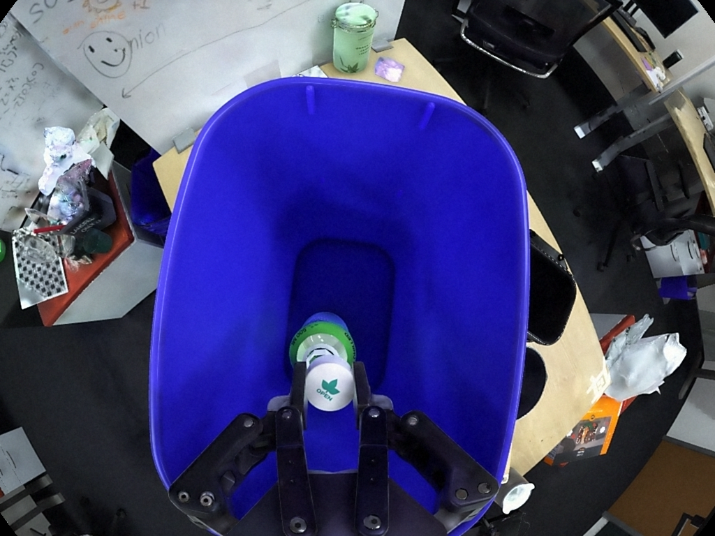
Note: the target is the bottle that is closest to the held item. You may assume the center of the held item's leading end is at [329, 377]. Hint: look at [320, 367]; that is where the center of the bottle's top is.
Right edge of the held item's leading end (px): [353, 377]
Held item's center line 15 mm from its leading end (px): [329, 384]
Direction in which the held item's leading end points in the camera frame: [-0.10, 0.07, 0.99]
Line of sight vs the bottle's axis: 14.0°

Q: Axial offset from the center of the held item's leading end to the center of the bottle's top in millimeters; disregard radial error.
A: Can't tell exactly when looking along the axis: roughly 45 to 70 mm. A look from the side would help.
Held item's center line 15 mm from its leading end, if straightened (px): [329, 384]
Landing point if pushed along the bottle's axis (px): [329, 360]

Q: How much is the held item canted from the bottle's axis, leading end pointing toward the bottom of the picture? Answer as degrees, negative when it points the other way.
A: -1.1

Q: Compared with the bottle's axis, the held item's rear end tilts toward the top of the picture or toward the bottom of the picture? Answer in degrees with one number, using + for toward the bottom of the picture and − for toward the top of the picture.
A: 1.1

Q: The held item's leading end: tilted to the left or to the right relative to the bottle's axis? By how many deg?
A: 0.6° left

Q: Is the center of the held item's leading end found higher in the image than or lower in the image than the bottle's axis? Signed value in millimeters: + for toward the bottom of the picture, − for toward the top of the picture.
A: -5.4
